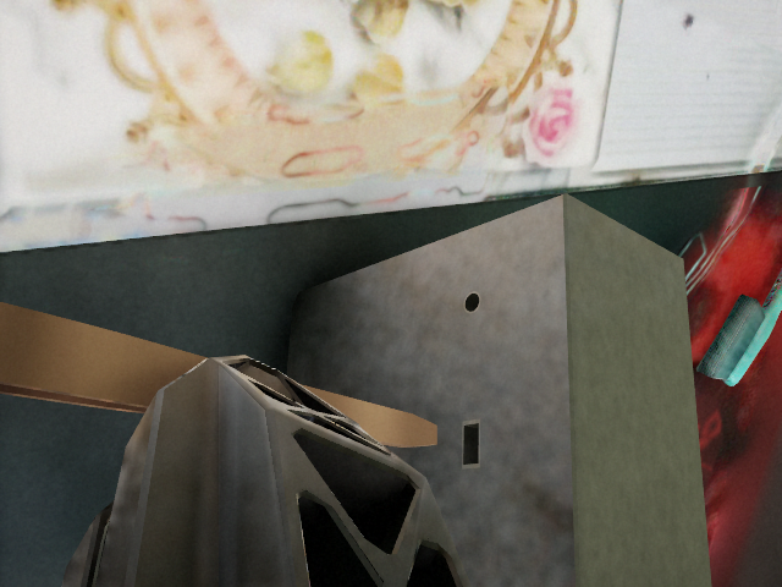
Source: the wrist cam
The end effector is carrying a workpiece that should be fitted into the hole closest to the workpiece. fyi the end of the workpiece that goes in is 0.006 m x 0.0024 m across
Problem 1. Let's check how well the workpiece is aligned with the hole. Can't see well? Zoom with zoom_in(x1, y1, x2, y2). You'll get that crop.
zoom_in(340, 360, 520, 540)
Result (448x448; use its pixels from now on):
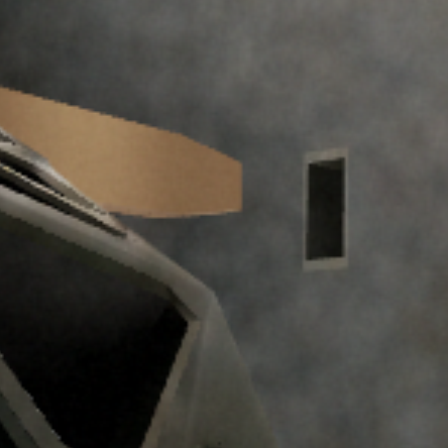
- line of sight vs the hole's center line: 43 deg
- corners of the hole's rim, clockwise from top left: (307, 162), (344, 157), (343, 256), (306, 260)

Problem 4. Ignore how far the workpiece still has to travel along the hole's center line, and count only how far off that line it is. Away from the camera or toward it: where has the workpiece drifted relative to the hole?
Toward it

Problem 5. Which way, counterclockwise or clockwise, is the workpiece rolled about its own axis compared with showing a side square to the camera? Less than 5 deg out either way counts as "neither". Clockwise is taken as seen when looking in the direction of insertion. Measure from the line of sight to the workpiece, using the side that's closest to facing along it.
counterclockwise
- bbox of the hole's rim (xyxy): [306, 157, 344, 260]
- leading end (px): (228, 188)
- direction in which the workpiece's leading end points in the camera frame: [0.75, 0.25, 0.62]
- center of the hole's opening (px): (325, 209)

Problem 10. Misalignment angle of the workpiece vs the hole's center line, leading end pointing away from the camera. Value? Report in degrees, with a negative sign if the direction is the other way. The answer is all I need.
-1
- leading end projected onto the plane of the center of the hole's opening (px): (354, 214)
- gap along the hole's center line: 12.9 mm
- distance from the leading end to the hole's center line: 2.9 mm
